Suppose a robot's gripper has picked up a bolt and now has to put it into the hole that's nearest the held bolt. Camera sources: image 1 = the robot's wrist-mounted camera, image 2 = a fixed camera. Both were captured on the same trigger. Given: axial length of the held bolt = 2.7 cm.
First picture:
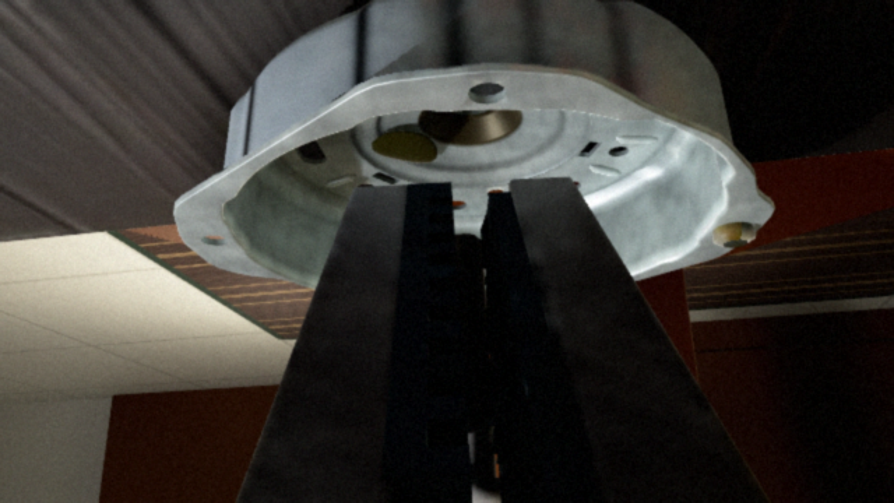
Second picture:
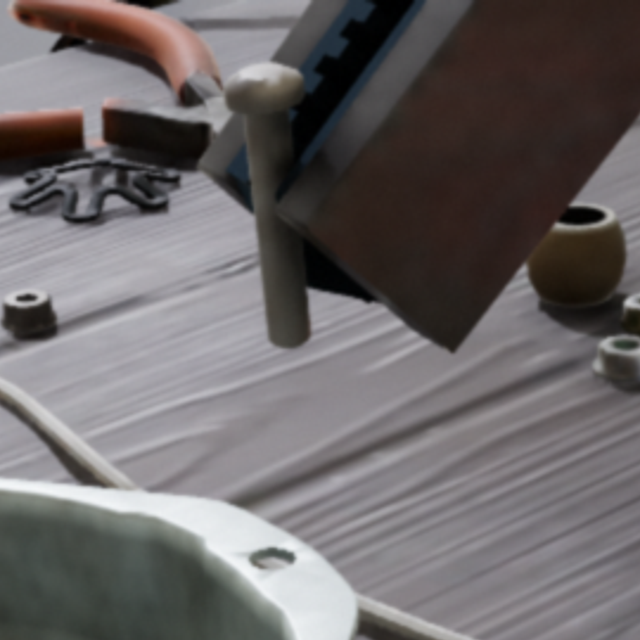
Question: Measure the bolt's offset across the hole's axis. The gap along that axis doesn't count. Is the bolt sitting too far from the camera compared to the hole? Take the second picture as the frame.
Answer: Yes
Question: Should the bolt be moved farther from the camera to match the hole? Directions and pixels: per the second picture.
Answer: No
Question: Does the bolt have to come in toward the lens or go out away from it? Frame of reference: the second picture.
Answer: in
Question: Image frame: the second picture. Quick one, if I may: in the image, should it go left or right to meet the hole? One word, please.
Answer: left
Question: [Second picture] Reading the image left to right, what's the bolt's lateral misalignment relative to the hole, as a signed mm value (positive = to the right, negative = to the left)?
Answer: +2 mm
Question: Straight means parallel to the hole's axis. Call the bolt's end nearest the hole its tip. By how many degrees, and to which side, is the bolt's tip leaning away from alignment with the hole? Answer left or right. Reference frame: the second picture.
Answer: 4 degrees, right
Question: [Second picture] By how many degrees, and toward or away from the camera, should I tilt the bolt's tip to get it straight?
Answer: 4 degrees, toward the camera.
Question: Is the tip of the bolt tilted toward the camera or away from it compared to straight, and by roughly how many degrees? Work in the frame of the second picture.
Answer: Away from the camera, 4°
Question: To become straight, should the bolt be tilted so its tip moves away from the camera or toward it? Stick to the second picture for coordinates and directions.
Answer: It should be tilted so its tip moves toward the camera.
